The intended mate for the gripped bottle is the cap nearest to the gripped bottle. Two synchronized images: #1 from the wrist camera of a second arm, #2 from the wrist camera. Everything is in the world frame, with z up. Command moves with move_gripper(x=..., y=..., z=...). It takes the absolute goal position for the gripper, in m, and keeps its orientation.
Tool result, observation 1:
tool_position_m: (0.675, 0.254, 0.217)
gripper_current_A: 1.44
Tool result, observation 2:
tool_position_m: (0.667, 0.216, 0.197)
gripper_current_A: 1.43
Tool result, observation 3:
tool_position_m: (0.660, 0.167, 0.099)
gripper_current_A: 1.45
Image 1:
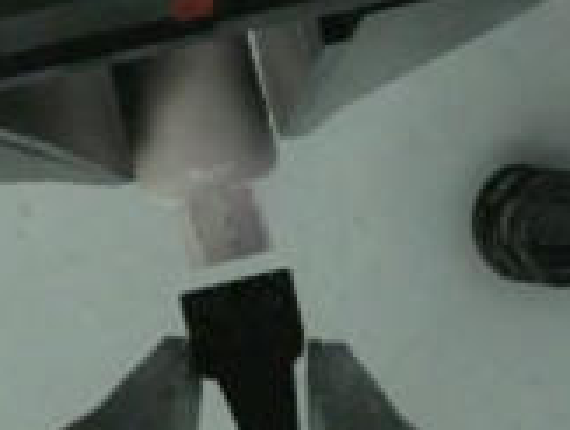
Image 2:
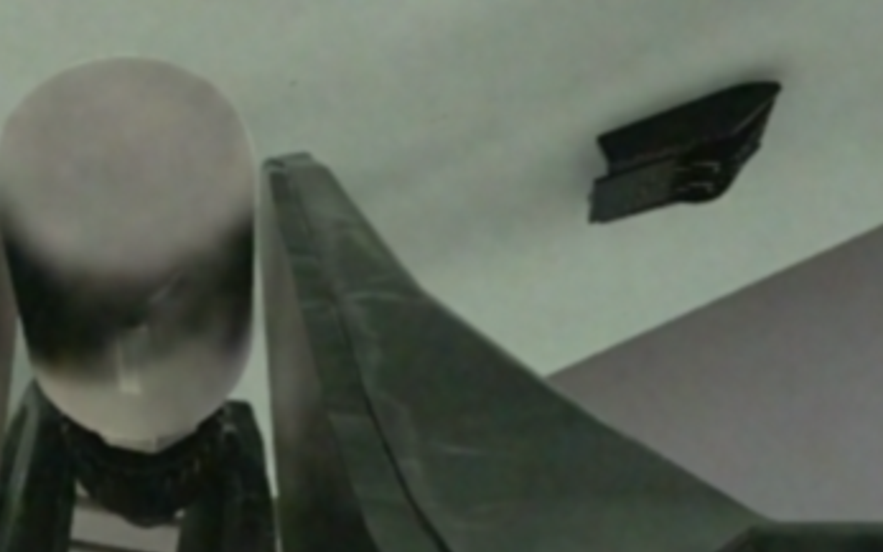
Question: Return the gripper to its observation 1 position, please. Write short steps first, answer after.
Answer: Now at (0.660, 0.167, 0.099)
Move by (0.015, 0.087, 0.118)
x: 0.660 + 0.015 = 0.675
y: 0.167 + 0.087 = 0.254
z: 0.099 + 0.118 = 0.217
Answer: move_gripper(x=0.675, y=0.254, z=0.217)
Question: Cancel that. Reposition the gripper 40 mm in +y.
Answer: move_gripper(x=0.660, y=0.207, z=0.099)
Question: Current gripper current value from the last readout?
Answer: 1.45 A
